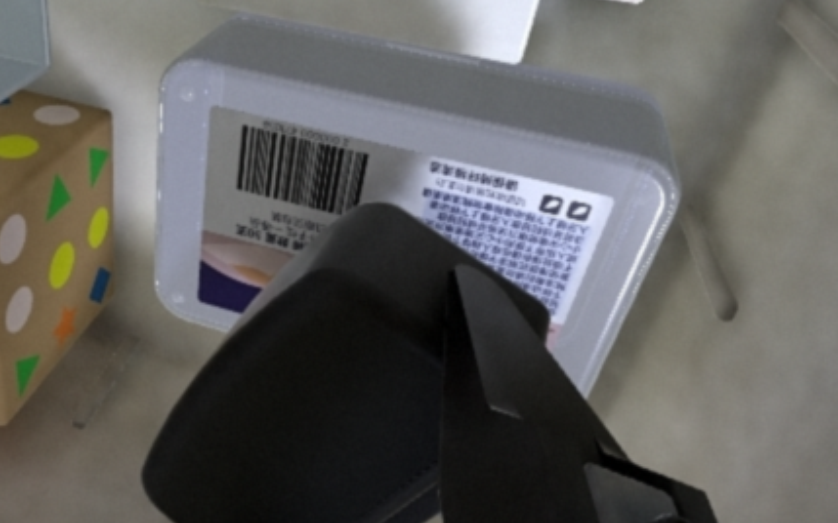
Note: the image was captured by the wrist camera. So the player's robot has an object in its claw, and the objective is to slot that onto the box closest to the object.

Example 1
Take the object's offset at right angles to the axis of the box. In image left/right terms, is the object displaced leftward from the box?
No

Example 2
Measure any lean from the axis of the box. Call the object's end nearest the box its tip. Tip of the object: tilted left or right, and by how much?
Right by 5°
